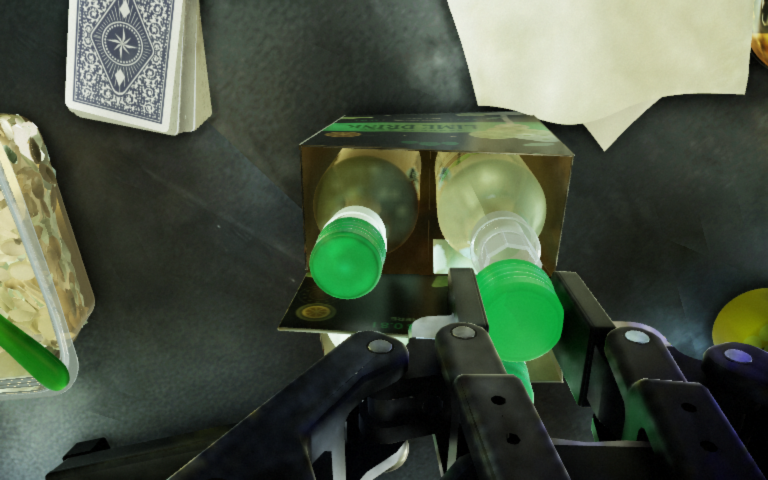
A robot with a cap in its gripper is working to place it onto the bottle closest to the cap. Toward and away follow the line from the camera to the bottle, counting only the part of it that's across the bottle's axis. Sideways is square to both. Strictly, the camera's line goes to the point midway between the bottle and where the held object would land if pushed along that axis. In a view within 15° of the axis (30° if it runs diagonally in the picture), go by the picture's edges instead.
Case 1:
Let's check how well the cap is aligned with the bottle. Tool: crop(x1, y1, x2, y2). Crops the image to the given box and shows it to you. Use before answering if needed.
crop(430, 220, 580, 370)
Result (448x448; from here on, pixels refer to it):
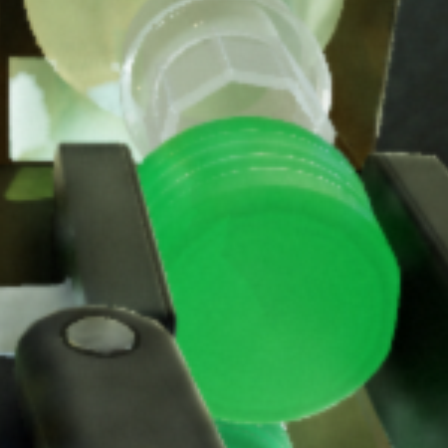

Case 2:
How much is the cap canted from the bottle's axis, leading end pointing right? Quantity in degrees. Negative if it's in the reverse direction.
-1

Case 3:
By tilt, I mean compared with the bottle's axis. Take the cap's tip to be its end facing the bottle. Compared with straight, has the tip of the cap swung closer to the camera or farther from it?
closer

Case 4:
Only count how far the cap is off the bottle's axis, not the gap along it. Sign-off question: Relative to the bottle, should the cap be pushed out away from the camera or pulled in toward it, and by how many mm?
Out away from the camera, 3 mm

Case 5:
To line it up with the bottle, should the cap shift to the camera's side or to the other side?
the other side

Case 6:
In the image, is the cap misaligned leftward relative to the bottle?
Yes

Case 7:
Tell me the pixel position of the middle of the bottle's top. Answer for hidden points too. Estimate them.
[244, 151]

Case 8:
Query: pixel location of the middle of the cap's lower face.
[236, 224]

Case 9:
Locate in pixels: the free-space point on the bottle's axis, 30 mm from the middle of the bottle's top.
[288, 275]

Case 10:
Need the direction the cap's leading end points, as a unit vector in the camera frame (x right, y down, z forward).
[0.05, -0.37, 0.93]

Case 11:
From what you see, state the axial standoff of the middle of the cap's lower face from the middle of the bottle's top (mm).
22 mm

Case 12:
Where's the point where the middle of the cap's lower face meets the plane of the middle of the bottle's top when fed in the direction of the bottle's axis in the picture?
[210, 140]

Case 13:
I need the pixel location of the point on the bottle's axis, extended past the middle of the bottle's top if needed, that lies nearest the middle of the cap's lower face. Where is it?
[274, 236]
